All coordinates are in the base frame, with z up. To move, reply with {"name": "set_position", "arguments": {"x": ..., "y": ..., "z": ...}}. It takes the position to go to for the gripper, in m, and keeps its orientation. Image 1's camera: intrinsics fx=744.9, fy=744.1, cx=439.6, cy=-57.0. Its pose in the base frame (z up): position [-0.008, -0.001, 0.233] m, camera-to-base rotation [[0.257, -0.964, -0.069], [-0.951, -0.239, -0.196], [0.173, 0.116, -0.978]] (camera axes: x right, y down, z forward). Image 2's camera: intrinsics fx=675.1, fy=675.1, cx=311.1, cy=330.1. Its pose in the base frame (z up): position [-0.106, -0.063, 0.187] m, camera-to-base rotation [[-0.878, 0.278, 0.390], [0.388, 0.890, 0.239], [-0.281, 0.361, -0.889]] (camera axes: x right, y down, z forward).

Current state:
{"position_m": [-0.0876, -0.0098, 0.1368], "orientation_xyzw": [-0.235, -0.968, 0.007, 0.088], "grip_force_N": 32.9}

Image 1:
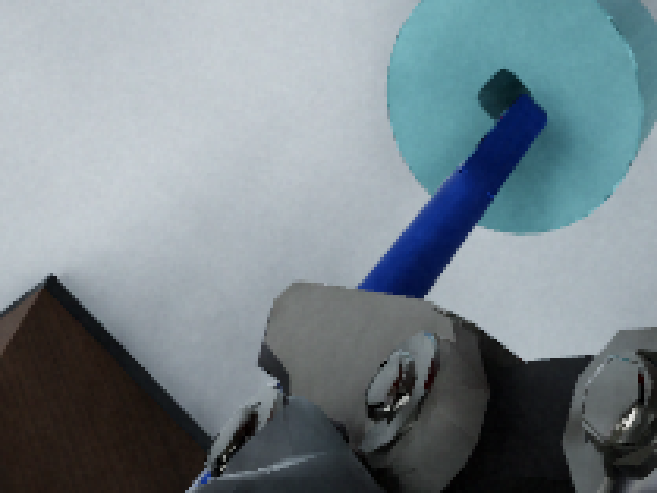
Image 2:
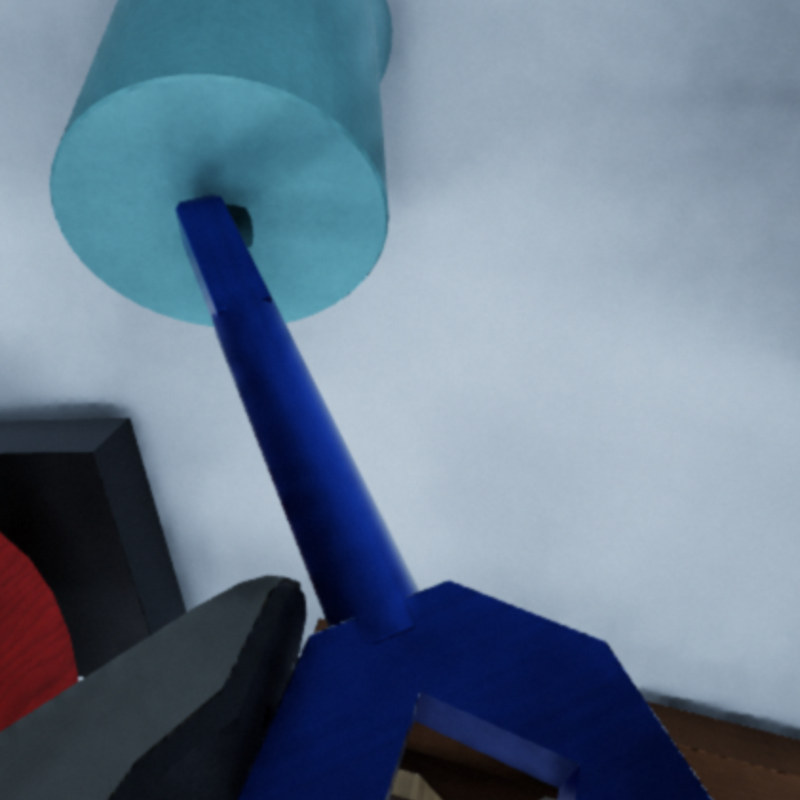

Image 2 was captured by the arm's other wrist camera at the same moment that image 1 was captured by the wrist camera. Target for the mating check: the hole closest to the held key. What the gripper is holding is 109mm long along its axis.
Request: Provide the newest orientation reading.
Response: [-0.235, -0.968, 0.007, 0.088]
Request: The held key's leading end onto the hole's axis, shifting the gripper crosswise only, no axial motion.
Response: {"name": "set_position", "arguments": {"x": -0.0876, "y": -0.0043, "z": 0.1332}}
